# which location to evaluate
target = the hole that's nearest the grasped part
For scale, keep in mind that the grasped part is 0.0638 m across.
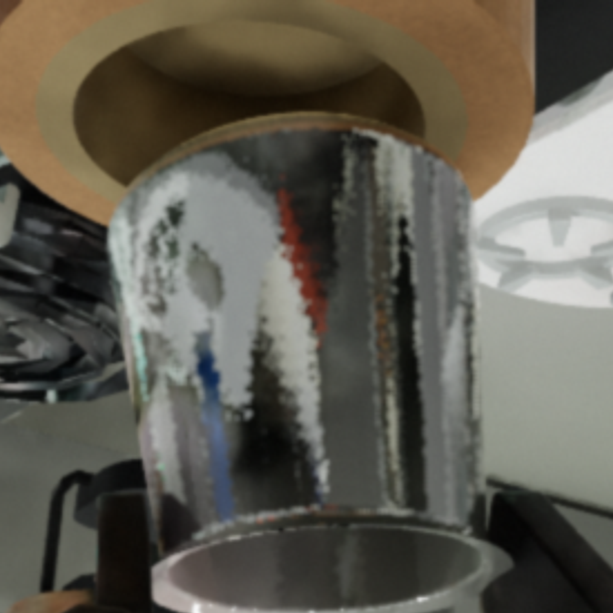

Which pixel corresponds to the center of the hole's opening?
(244, 135)
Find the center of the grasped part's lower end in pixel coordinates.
(283, 214)
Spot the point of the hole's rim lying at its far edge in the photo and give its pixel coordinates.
(239, 220)
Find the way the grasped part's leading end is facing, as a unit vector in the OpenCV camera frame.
[0.01, -0.90, 0.43]
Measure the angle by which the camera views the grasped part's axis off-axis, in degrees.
55
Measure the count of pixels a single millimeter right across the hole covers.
5.4
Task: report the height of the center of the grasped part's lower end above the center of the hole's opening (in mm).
16.8
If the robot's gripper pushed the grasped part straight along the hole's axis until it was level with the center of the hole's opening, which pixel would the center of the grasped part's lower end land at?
(290, 134)
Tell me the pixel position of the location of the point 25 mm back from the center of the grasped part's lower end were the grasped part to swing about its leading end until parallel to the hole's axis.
(272, 342)
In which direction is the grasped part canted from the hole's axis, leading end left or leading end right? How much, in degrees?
8 degrees left
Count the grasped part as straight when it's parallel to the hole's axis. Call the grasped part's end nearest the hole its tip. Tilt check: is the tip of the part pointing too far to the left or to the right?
left
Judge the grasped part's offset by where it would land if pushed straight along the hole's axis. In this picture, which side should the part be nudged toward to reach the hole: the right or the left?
It should be nudged toward the left.
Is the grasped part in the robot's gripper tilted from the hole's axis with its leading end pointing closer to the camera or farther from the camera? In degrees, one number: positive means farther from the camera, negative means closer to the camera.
+6
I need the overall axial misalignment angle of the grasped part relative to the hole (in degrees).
10
